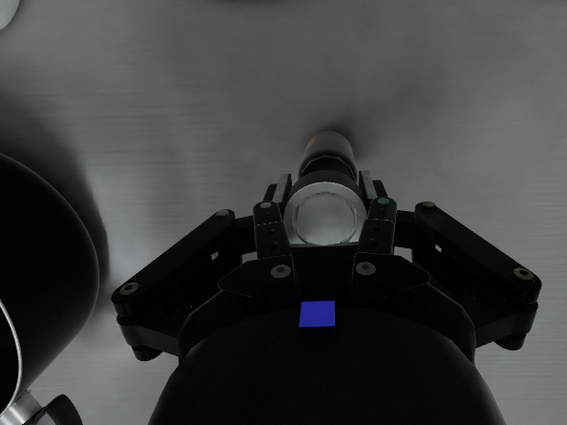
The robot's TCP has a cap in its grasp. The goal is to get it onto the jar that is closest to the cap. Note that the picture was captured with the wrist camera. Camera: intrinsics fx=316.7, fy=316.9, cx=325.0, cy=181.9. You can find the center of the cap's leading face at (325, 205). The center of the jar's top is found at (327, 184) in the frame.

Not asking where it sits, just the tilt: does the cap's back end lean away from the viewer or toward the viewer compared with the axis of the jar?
Away

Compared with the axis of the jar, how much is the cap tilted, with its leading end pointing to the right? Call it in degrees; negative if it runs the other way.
-1

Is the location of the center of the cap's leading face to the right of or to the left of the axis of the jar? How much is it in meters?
0.0004 m left
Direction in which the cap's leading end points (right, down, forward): [0.01, -0.41, 0.91]
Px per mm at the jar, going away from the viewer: 1.5
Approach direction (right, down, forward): [0.02, -0.32, 0.95]
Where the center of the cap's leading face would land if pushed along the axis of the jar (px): (326, 184)
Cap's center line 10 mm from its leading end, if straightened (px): (325, 213)
